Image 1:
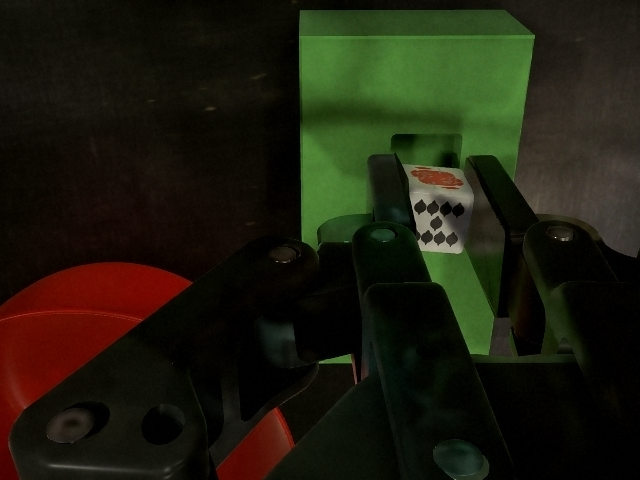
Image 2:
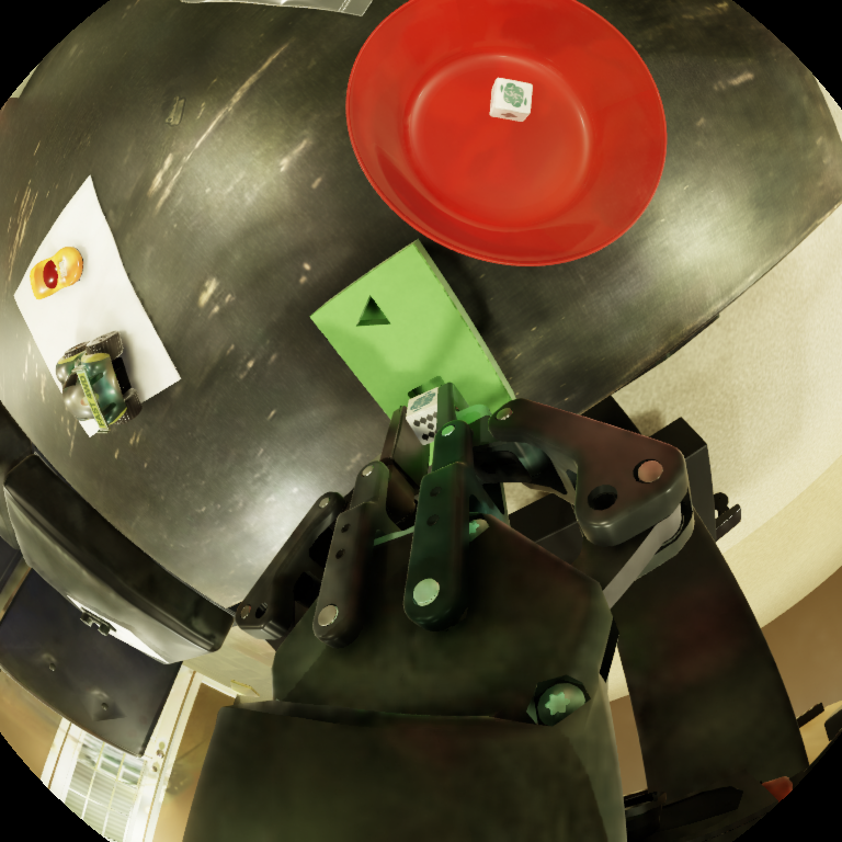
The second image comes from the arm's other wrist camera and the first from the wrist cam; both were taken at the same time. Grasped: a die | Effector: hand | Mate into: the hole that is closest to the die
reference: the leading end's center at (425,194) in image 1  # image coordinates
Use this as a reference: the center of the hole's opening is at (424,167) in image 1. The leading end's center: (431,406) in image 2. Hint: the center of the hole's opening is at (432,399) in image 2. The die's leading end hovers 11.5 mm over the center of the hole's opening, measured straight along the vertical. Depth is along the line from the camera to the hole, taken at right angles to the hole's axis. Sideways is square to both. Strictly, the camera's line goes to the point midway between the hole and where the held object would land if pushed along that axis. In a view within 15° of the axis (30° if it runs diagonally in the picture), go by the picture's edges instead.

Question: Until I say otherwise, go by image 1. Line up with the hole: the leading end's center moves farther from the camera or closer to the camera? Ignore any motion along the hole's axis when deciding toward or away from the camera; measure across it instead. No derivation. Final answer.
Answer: closer

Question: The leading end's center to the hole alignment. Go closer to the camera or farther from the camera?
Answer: closer

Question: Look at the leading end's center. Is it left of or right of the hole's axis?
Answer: left

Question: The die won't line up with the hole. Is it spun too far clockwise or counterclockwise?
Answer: It's spun 6° too far clockwise.

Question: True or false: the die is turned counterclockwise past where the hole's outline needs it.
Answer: False

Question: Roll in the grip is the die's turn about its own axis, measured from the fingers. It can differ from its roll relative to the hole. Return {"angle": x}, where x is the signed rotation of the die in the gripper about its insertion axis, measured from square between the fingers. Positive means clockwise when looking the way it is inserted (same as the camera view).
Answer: {"angle": 5}

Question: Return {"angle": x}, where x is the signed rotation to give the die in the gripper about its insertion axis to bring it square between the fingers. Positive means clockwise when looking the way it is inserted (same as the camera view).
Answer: {"angle": -5}

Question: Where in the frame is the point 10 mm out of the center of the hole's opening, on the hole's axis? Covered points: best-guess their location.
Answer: (430,183)

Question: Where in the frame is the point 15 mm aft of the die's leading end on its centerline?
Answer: (434,221)

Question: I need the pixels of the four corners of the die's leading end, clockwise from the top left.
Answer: (398,161), (463,167), (451,225), (388,220)

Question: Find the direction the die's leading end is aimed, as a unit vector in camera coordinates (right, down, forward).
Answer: [-0.02, -0.48, 0.88]

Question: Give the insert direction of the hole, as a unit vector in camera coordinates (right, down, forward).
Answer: [-0.02, -0.49, 0.87]

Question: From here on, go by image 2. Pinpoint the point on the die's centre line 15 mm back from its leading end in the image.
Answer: (431,424)

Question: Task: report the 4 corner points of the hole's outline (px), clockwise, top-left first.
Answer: (405,393), (439,374), (459,404), (426,421)

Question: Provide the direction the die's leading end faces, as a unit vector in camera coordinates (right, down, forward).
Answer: [0.05, -0.54, 0.84]

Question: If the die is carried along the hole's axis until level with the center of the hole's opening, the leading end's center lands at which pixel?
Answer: (432,394)

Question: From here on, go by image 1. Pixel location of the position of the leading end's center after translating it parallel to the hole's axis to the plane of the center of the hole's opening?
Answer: (418,175)

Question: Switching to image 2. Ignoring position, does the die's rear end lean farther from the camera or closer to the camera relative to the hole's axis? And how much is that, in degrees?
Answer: farther, 1°

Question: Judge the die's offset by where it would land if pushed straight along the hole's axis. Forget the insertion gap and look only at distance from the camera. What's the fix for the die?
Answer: Move it away from the camera.
